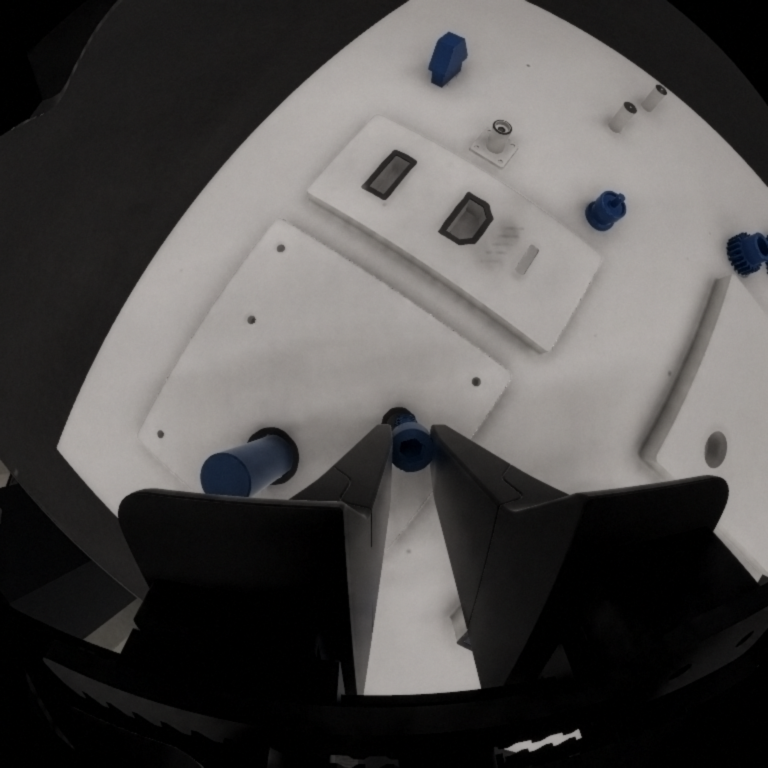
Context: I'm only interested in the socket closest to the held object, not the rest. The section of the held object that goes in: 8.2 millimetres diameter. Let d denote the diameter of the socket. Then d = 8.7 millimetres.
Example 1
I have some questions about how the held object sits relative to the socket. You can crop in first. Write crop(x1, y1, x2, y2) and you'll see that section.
crop(350, 380, 450, 480)
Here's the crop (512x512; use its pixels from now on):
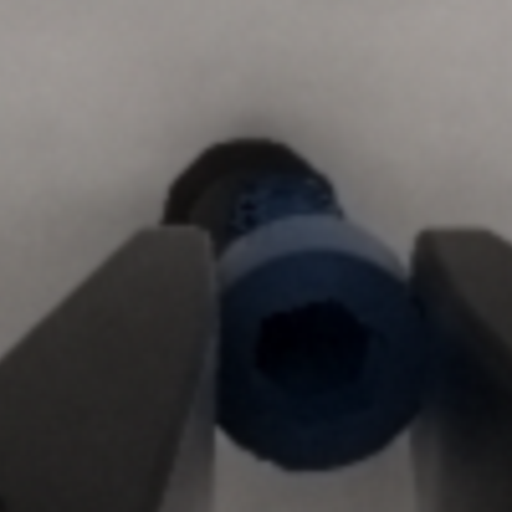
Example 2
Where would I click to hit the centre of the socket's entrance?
[251, 231]
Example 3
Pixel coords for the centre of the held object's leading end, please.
[284, 231]
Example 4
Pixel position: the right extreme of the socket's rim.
[315, 231]
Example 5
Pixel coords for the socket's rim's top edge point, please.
[252, 168]
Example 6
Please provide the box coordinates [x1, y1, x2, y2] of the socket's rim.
[189, 168, 313, 293]
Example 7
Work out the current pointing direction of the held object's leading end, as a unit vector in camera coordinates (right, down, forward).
[0.00, -0.15, 0.99]
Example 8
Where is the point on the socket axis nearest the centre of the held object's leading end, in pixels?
[252, 237]
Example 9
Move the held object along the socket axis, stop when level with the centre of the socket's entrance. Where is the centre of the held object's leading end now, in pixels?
[283, 225]
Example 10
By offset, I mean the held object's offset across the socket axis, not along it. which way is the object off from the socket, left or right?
right
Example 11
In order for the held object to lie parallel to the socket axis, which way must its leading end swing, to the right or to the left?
right
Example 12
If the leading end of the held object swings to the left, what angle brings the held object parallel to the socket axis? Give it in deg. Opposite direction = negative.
-2
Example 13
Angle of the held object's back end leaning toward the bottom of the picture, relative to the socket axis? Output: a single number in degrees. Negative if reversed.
10
